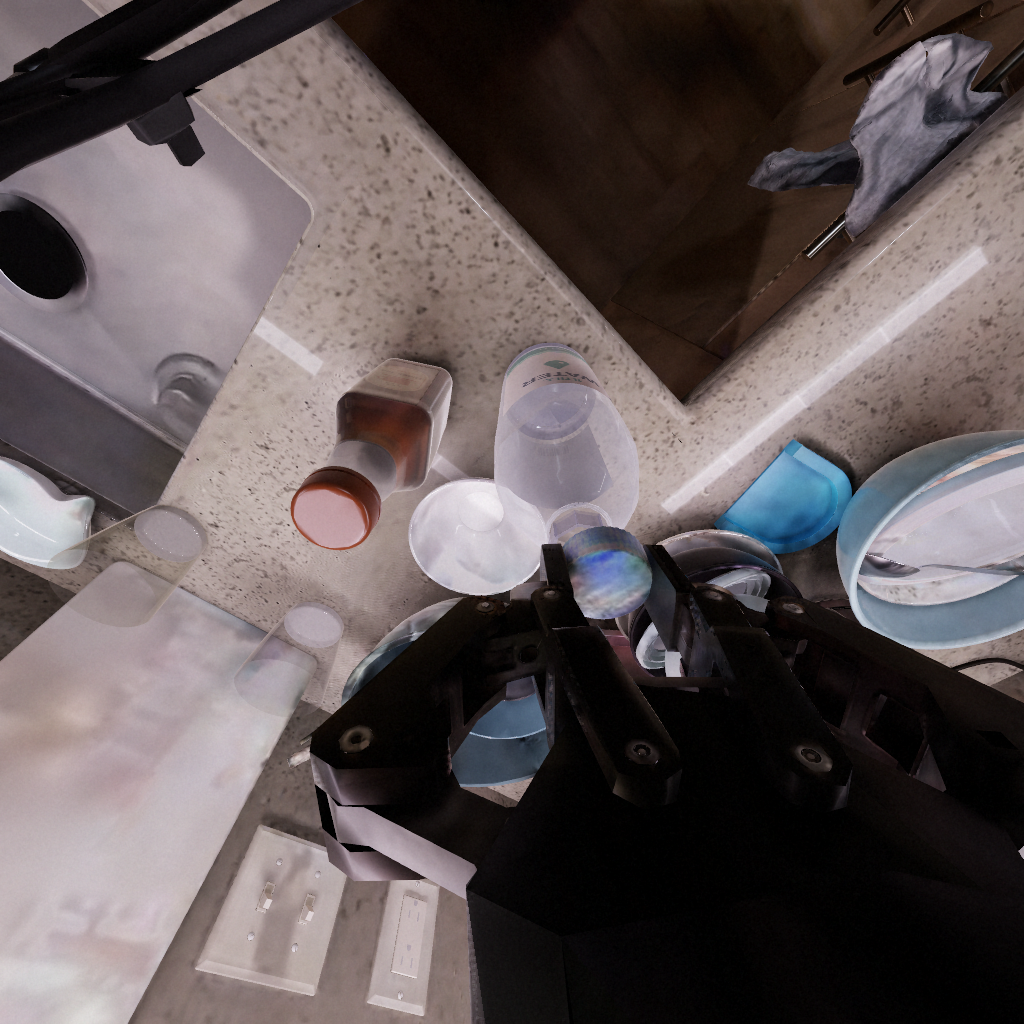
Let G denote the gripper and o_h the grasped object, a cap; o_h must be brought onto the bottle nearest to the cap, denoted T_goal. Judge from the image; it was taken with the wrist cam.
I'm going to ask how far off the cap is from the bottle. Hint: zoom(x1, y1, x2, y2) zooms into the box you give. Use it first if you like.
zoom(520, 440, 690, 610)
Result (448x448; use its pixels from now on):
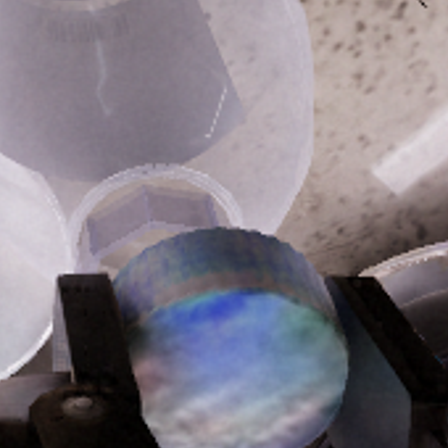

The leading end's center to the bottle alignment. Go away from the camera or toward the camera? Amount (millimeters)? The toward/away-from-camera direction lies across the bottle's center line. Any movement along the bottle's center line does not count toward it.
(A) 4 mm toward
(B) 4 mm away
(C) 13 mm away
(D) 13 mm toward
B

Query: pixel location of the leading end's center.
(211, 321)

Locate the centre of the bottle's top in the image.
(166, 294)

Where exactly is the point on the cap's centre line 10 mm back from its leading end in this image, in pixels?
(223, 367)

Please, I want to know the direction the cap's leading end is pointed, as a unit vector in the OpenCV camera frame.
[0.01, -0.52, 0.85]

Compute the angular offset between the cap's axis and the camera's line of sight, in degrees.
39°

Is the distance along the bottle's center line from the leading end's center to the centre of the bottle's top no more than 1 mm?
no

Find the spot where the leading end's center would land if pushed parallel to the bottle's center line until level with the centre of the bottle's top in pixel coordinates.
(196, 266)
